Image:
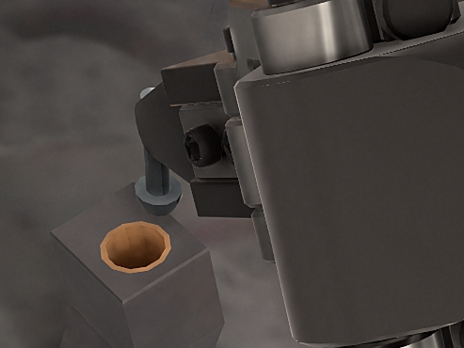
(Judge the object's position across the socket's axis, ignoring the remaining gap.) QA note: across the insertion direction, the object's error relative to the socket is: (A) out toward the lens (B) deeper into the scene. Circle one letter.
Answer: B
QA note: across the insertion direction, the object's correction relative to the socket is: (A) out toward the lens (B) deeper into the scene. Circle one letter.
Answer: A
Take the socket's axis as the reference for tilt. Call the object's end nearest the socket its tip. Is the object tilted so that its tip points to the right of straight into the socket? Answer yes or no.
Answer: no
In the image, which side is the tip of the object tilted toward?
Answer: Left
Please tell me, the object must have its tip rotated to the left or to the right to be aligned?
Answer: To the right.
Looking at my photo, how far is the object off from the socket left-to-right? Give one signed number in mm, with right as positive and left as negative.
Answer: +5.1 mm
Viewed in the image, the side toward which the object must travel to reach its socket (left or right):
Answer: Left
